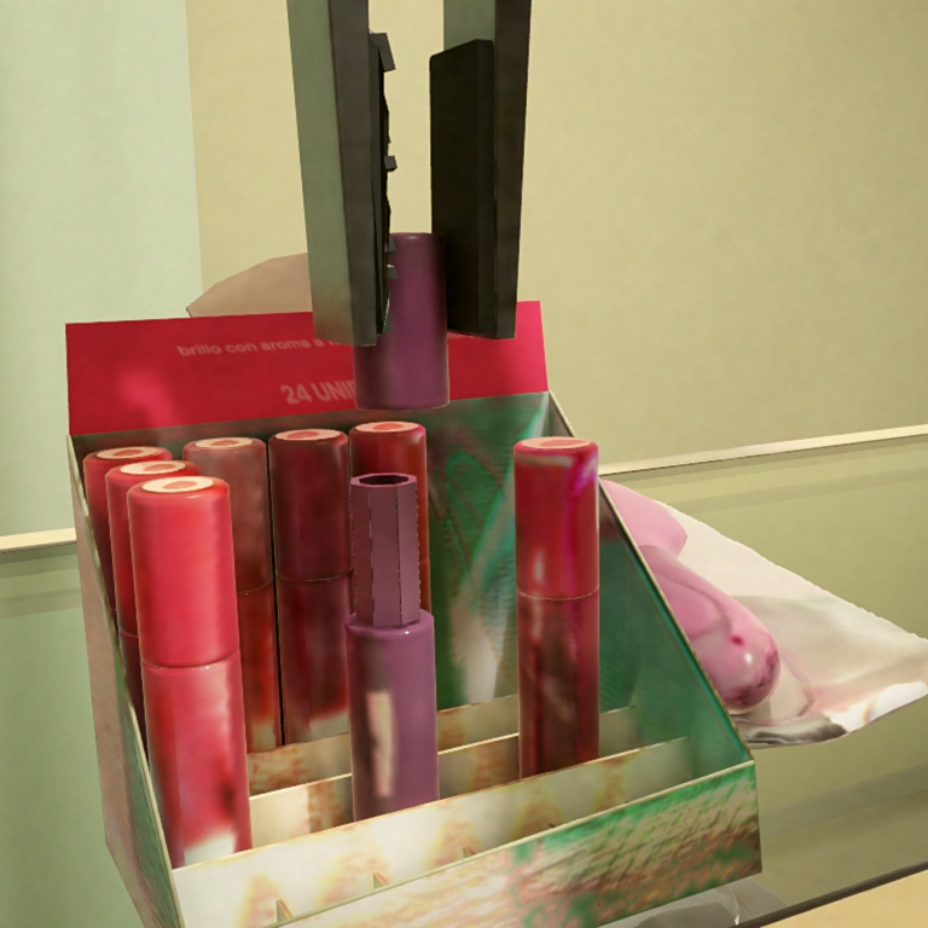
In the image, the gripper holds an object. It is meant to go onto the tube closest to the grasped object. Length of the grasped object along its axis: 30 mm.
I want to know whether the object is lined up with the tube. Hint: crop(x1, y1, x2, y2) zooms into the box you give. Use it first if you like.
crop(170, 160, 640, 630)
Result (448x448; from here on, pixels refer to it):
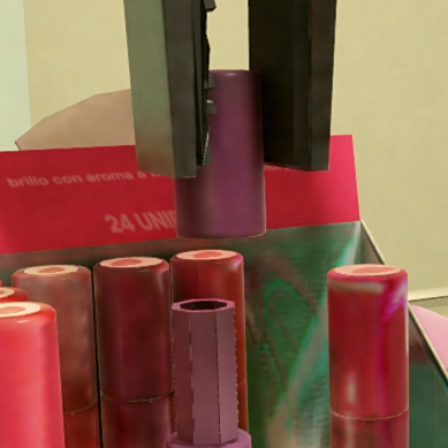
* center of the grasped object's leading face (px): (221, 235)
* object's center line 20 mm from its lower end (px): (216, 127)
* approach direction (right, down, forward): [0.02, 0.98, 0.19]
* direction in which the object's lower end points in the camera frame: [0.03, 0.99, 0.14]
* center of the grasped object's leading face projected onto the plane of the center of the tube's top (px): (223, 309)
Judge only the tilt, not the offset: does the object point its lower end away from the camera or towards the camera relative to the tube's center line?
towards
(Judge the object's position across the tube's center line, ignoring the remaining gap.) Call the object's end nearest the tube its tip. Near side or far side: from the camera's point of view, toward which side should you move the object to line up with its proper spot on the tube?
Far side
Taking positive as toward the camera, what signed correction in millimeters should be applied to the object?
-4.7 mm
